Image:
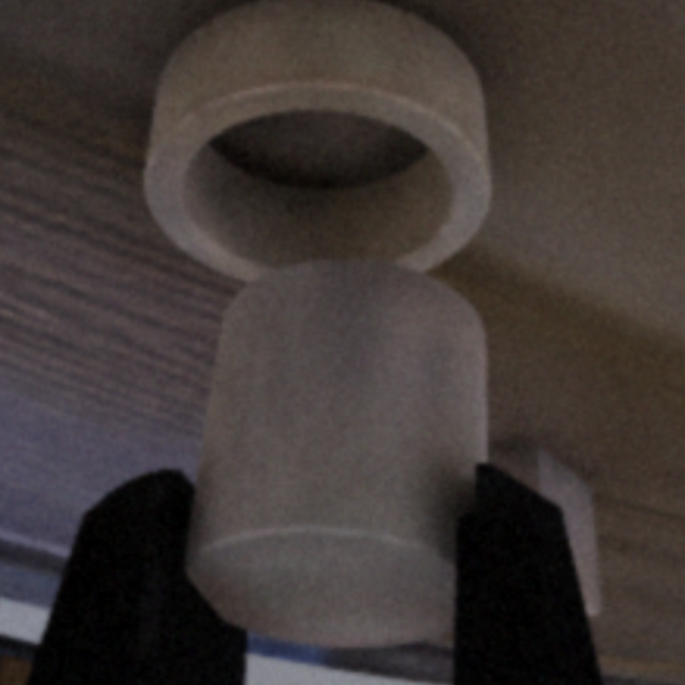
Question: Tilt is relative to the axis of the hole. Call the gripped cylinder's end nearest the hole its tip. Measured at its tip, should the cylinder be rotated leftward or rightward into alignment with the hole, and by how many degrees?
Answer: Leftward, 3.1°

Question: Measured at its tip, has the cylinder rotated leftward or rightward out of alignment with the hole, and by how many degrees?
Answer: Rightward, 3.1°

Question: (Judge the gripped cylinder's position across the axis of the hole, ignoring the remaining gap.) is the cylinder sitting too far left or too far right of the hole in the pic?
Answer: too far right

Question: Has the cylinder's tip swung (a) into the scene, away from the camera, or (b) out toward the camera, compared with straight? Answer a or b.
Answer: a

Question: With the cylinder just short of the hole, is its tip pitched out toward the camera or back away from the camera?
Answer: Back away from the camera

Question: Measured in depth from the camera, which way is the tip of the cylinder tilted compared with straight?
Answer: Away from the camera
